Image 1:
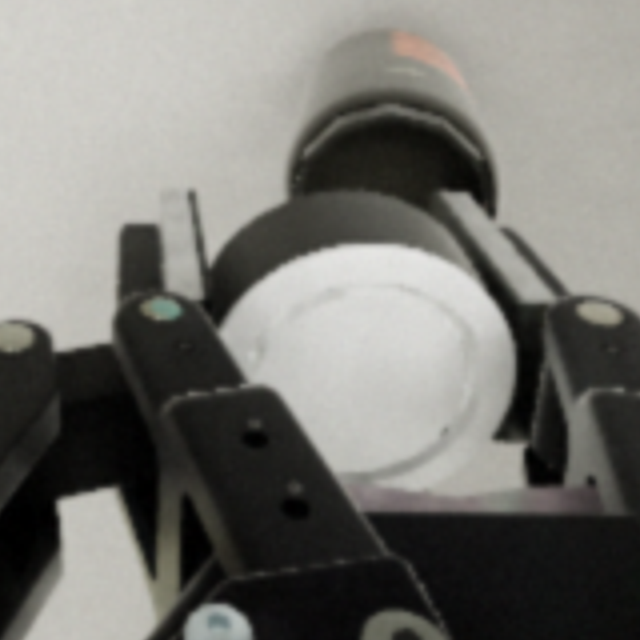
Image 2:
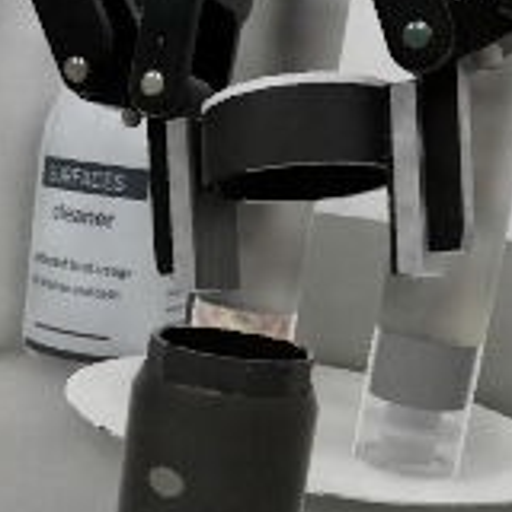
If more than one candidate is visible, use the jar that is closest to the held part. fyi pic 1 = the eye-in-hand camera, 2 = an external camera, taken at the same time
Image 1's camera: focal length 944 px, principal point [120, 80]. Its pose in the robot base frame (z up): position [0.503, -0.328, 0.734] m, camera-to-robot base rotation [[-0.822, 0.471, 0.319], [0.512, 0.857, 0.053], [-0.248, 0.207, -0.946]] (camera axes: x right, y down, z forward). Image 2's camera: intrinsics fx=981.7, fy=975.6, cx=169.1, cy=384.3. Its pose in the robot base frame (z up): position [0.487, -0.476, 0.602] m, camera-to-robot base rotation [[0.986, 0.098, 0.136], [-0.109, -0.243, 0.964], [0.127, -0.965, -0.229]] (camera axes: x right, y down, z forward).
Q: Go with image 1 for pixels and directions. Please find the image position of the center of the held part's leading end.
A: [334, 313]
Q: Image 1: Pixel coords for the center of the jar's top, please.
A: [391, 208]
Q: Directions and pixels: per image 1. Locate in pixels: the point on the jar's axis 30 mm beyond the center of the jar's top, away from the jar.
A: [395, 275]
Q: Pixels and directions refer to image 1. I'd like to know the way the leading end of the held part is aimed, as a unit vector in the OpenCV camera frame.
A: [0.00, -0.35, 0.94]
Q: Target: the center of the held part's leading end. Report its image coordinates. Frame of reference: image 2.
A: [304, 184]
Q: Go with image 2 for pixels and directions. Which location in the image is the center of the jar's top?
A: [232, 343]
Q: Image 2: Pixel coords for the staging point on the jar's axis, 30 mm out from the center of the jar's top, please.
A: [253, 202]
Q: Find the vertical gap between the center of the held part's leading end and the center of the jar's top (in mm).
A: 35 mm
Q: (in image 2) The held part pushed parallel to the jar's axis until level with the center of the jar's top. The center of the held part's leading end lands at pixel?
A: [278, 348]
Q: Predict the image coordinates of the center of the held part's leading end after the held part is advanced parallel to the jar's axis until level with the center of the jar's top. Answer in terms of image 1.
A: [340, 229]
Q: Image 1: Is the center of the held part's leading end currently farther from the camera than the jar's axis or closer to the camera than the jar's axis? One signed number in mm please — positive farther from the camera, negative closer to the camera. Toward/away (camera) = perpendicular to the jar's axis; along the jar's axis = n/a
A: +4
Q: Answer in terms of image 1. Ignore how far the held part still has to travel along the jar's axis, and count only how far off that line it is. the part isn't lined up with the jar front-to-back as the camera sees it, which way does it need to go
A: forward, toward the camera
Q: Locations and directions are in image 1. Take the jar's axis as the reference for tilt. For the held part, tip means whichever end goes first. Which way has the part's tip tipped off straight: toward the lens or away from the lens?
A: Toward the lens, by 9°.
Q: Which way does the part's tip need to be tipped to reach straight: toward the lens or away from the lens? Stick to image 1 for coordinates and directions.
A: Away from the lens, by 9°.
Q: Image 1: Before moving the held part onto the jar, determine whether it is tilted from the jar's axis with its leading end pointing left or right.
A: Left
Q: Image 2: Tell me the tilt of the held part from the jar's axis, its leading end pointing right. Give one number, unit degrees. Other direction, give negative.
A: +11
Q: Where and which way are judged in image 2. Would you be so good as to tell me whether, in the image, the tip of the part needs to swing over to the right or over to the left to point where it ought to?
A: It needs to swing 11° over to the left.
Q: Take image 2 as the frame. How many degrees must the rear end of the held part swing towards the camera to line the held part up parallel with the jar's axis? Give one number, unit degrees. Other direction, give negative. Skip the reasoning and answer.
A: +12
